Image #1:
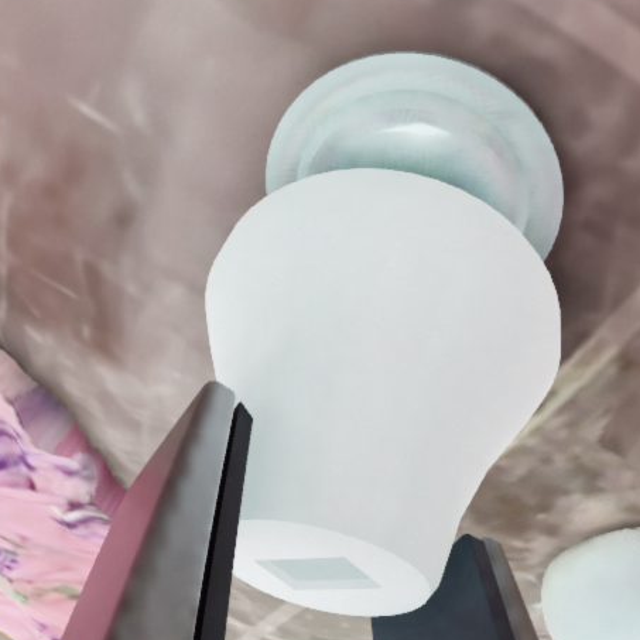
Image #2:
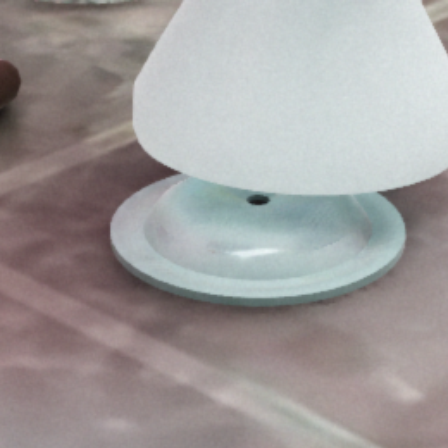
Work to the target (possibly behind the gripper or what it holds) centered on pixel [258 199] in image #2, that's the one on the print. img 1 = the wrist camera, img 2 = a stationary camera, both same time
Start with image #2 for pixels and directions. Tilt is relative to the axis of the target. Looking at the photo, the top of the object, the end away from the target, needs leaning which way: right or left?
left
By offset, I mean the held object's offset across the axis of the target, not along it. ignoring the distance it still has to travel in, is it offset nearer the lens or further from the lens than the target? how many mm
further from the lens, 14.9 mm
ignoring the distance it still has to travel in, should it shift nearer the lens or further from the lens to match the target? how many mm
nearer the lens, 14.9 mm
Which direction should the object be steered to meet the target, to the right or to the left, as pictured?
It should be steered to the left.
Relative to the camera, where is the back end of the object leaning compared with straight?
Away from the camera
